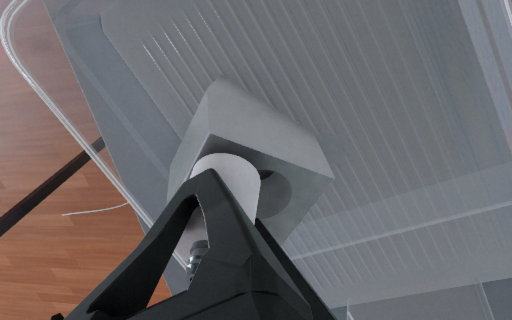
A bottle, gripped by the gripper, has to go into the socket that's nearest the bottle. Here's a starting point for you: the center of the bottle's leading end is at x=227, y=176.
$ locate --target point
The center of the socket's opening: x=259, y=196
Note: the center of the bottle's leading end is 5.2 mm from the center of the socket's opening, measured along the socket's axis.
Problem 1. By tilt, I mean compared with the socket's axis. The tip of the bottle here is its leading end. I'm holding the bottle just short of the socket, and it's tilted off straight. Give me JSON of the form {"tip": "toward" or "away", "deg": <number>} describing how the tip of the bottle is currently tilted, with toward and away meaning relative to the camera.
{"tip": "toward", "deg": 6}
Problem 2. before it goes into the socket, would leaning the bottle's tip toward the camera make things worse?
yes
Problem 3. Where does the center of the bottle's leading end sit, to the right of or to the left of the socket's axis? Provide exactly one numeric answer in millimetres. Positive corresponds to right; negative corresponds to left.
-13.5
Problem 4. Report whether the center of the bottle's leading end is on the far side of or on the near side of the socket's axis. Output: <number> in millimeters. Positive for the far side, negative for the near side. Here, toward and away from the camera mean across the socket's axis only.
-19.5
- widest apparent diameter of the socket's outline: 67 px
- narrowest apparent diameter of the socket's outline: 49 px
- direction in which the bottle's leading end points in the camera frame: [0.12, -0.69, 0.72]
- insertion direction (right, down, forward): [-0.13, -0.59, 0.80]
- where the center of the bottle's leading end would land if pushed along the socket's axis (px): x=226, y=169
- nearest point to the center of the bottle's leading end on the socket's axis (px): x=260, y=203
